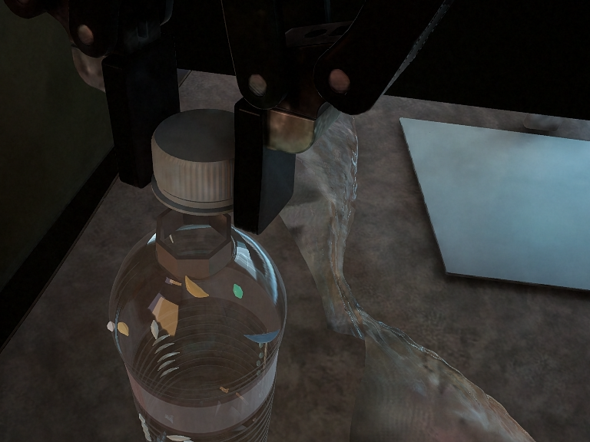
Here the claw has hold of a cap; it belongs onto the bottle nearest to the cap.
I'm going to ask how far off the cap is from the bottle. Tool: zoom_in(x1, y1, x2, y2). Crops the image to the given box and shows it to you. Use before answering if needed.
zoom_in(130, 100, 340, 310)
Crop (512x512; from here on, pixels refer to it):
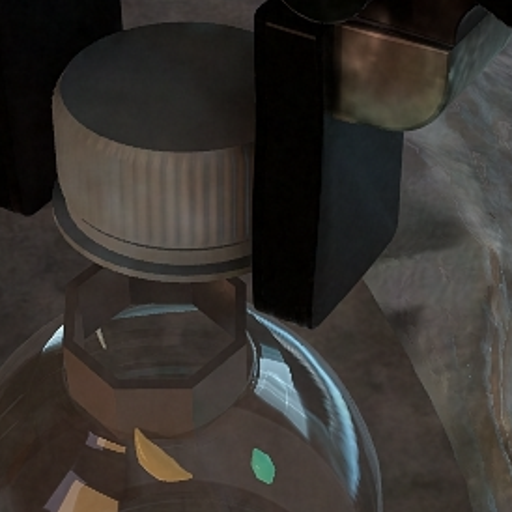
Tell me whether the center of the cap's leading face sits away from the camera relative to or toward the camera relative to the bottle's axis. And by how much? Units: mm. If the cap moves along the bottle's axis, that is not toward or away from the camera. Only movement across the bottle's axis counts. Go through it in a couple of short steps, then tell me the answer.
Bottom at [189, 200], bottle at [155, 313]
Gap along the axis ≈ 24.5 mm
Pushed straight on, it lands at [194, 324]
Its miss has a component of 13.2 px toward the camera
Scale that way ≈ 6.45 px/mm
Offset = 13.2 / 6.45 = 2.0 mm
So: Toward, 2.0 mm
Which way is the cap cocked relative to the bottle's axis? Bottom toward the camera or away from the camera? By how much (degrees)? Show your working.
Bottom at [189, 200]
10 mm back along its center line: [187, 126]
If it were straight, that would be at [187, 142]
The difference has a component of 17.4 px away from the camera
At about 6.84 px/mm, that's 17.4 / 6.84 = 2.5 mm
Its upper end leans asin(2.5 / 10) = 14° that way, so its bottom points toward the camera
So: Toward, 14 deg
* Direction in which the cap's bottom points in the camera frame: [-0.06, 0.78, 0.63]
